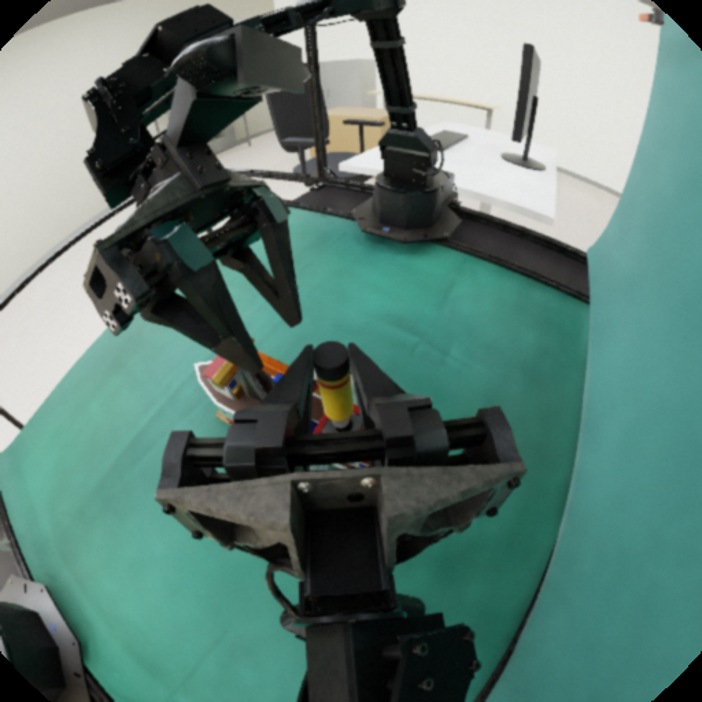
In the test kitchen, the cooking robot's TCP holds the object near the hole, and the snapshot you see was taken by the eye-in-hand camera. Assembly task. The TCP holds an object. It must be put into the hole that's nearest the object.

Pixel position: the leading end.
[340, 422]
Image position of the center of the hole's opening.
[343, 424]
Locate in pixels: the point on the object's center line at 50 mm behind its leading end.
[335, 386]
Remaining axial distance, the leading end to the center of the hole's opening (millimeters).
Unclear at this size: probably 0 to 23 mm. A closer look would settle it.
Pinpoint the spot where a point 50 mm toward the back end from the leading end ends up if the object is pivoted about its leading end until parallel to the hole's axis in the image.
[335, 388]
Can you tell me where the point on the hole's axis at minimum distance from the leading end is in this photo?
[343, 424]
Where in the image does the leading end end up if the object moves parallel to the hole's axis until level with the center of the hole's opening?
[341, 422]
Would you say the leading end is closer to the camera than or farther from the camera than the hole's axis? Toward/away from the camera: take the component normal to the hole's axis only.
Farther
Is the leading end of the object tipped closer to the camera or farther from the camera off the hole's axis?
Closer
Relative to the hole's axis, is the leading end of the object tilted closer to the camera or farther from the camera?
Closer
